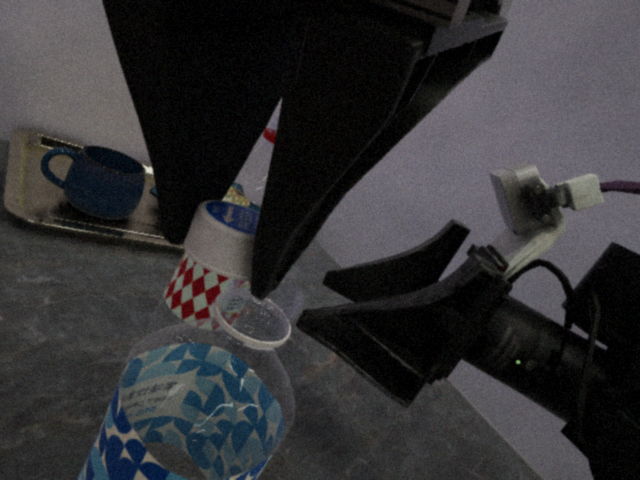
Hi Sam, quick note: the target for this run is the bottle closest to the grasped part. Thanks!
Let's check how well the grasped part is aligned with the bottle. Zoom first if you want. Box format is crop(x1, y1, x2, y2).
crop(110, 130, 360, 380)
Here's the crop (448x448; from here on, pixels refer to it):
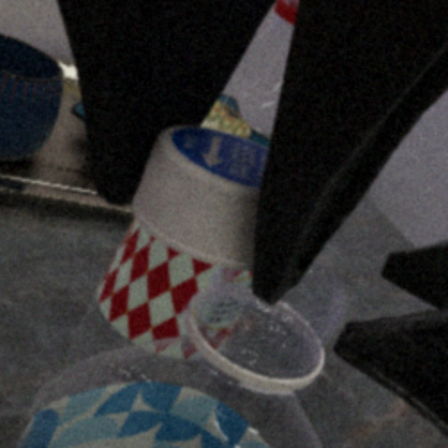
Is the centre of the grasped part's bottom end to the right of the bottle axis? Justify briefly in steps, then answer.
Lower end at (211, 226), bottle at (291, 272)
Gap along the axis ≈ 2.3 mm
Pushed straight on, it lands at (206, 236)
Its miss has a component of 91.2 px to the left
Scale that way ≈ 5.2 px/mm
Offset = 91.2 / 5.2 = 17.5 mm
=> no
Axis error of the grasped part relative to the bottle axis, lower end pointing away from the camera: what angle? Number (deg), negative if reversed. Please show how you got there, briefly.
If it were straight, the grasped part would be seen about 64° from end-on
It's seen about 66° from end-on
Its tail end leans 66 - 64 = 2° further from the camera, so its lower end points nearer to the camera
=> -2
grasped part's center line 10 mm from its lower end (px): (229, 180)
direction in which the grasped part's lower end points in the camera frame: [-0.40, 0.87, 0.29]
